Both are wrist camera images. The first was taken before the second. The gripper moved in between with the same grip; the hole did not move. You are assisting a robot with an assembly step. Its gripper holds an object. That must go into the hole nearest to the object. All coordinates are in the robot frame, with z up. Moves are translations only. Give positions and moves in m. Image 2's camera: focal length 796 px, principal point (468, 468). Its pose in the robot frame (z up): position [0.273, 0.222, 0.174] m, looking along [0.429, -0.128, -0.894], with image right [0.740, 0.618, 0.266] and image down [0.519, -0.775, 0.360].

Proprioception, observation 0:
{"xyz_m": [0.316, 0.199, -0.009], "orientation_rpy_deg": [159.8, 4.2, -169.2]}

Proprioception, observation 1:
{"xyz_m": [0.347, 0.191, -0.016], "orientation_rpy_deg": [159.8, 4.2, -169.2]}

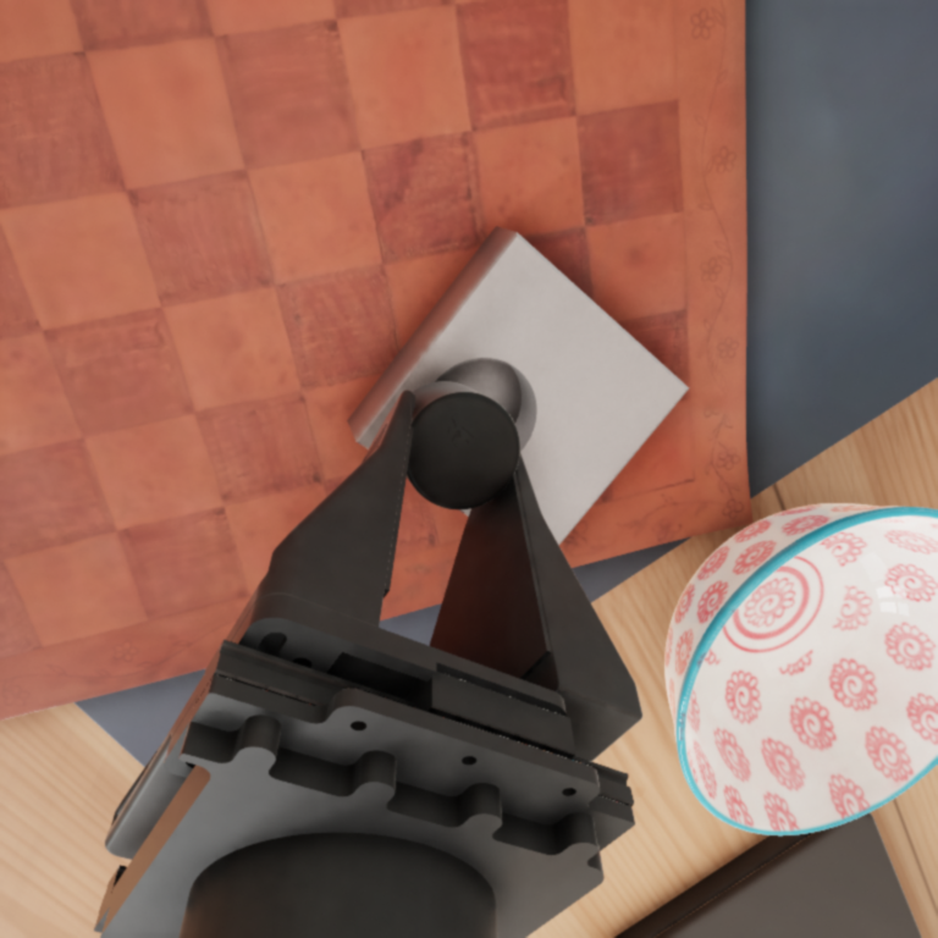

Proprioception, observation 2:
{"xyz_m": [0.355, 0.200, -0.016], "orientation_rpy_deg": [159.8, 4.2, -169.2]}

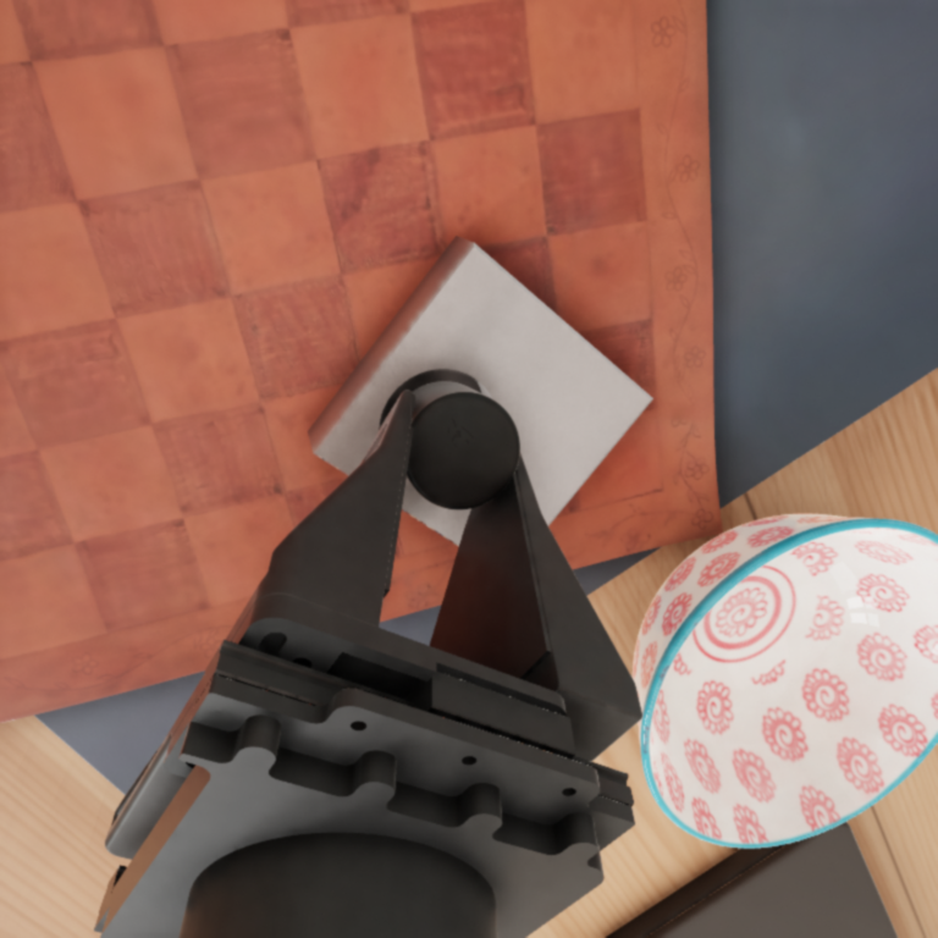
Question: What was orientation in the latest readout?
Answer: [159.8, 4.2, -169.2]
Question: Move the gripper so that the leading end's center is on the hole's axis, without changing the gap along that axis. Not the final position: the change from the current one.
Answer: [0.000, 0.000, 0.000]
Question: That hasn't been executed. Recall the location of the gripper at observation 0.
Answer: [0.316, 0.199, -0.009]
